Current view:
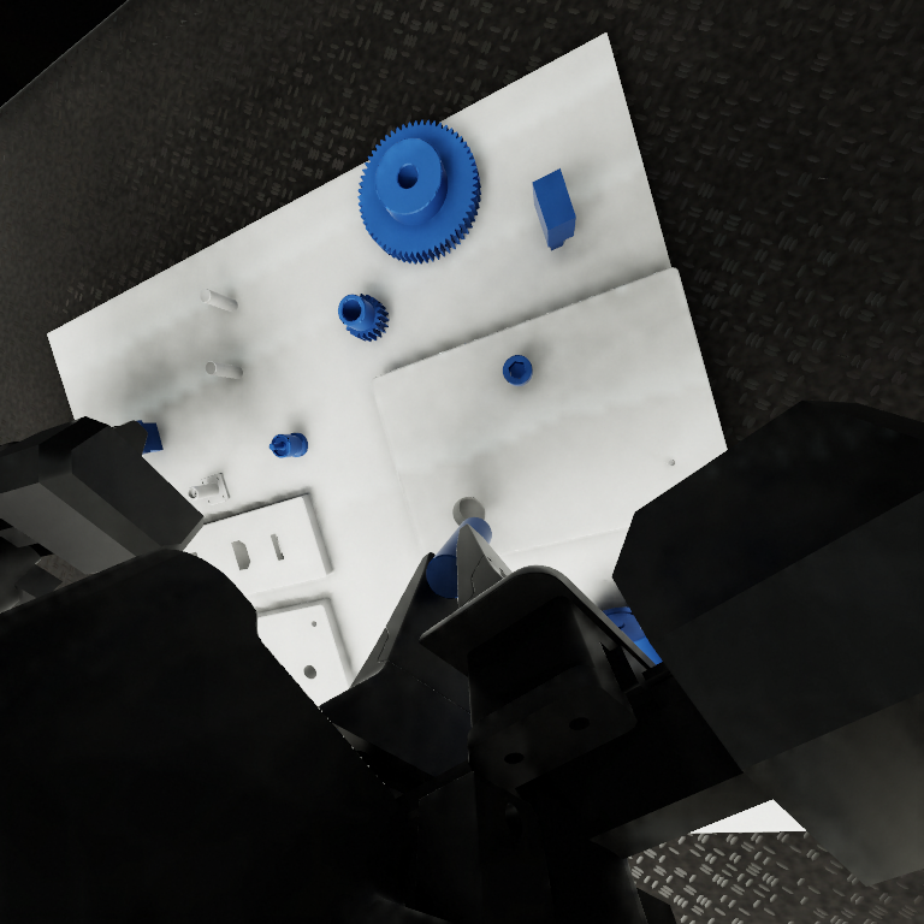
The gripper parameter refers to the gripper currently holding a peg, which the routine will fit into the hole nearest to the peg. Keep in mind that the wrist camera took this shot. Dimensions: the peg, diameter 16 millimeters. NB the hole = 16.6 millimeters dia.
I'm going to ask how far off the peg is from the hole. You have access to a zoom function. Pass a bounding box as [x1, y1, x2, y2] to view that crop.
[400, 460, 550, 610]
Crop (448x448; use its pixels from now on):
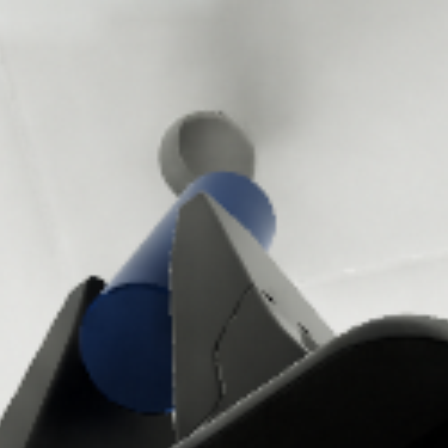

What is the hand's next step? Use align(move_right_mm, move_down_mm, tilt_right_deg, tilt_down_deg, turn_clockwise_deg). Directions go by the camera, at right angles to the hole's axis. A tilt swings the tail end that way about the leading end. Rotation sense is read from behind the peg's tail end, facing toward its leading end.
align(-6.2, -6.1, 0, -2, 0)
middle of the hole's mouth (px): (206, 159)
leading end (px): (226, 219)
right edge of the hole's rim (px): (255, 162)
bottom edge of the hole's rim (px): (206, 208)
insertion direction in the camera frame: [0.23, -0.10, 0.97]
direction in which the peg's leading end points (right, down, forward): [0.23, -0.12, 0.97]
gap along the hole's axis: 14 mm
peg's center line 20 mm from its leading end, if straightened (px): (198, 259)
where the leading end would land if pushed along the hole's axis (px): (242, 197)
